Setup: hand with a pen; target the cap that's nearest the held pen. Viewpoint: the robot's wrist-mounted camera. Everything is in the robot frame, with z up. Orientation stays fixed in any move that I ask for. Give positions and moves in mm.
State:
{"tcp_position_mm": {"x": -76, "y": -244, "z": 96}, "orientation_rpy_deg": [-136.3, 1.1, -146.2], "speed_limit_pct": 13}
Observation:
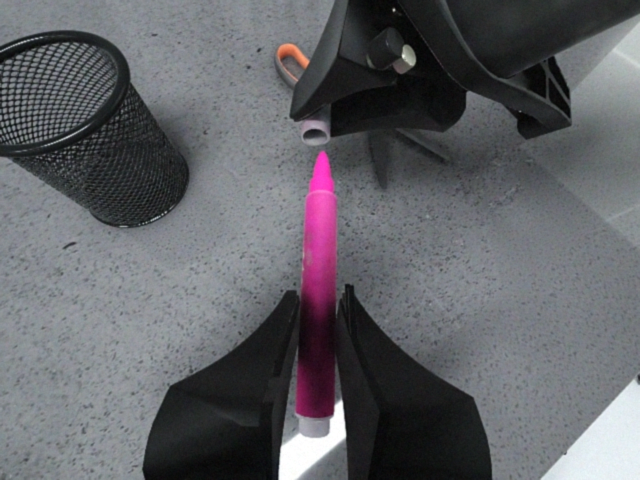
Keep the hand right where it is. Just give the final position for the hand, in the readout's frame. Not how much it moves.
{"x": -76, "y": -244, "z": 96}
